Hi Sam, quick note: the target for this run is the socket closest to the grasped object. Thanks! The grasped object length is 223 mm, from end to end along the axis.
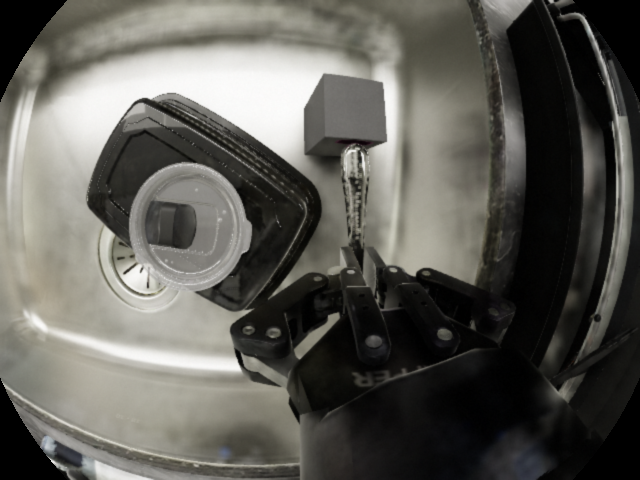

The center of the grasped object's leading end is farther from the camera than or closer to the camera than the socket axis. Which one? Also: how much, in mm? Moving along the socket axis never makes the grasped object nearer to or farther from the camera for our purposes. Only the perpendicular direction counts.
Hard to tell from this view: probably between 14.0 mm closer and 1.0 mm farther. I'd look again from closer, or from another side.
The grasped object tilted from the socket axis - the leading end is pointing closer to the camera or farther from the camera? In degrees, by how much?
Closer, 0.3°
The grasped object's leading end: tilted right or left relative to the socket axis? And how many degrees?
Left, 0.7°
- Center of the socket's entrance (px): (354, 142)
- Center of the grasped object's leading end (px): (354, 143)
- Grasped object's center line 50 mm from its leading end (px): (356, 214)
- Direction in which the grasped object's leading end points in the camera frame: [-0.03, -0.98, -0.20]
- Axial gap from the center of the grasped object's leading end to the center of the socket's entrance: 1.7 mm
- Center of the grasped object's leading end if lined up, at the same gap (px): (354, 144)
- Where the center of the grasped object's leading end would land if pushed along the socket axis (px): (354, 141)
